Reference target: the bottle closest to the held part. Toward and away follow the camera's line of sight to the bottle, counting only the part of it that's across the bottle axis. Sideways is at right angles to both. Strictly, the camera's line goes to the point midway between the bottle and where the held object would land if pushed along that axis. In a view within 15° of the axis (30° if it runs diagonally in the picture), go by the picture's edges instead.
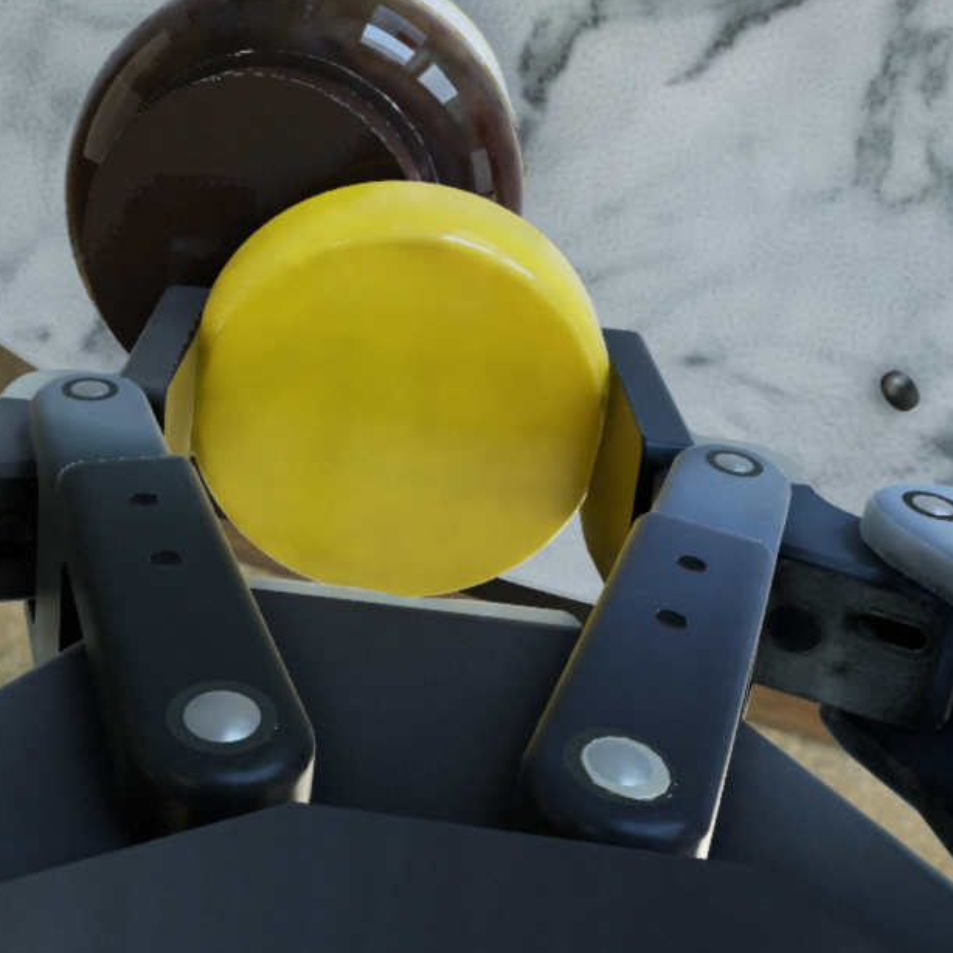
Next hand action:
Tilt the held part's tail end 6.8 degrees to the left and 7.7 degrees nearer to the camera, pivoting on its leading end. Move the held part 26.1 mm to the left and 5.7 mm nearer to the camera. Then push it straight on.
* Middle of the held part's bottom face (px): (397, 372)
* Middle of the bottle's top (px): (249, 247)
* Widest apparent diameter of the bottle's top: 347 px
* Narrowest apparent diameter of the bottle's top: 328 px
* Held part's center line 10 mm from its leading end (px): (396, 408)
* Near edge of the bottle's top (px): (321, 89)
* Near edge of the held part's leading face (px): (488, 199)
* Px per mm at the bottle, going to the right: 7.0
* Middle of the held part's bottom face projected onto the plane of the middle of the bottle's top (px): (399, 361)
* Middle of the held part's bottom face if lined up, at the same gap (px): (243, 255)
